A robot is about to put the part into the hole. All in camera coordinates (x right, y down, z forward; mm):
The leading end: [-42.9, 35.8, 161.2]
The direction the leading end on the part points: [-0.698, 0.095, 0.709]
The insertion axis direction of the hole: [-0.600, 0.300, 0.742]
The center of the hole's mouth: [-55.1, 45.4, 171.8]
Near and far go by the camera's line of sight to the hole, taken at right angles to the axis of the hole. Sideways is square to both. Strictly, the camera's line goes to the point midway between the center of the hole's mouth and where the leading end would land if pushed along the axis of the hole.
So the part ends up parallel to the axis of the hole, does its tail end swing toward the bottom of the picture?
No
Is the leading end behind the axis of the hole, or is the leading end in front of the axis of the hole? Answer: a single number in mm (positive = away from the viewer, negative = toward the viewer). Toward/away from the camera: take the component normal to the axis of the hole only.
3.4
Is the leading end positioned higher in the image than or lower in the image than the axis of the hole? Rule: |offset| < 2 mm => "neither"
Higher
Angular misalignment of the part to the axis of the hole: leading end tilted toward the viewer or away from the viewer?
Toward
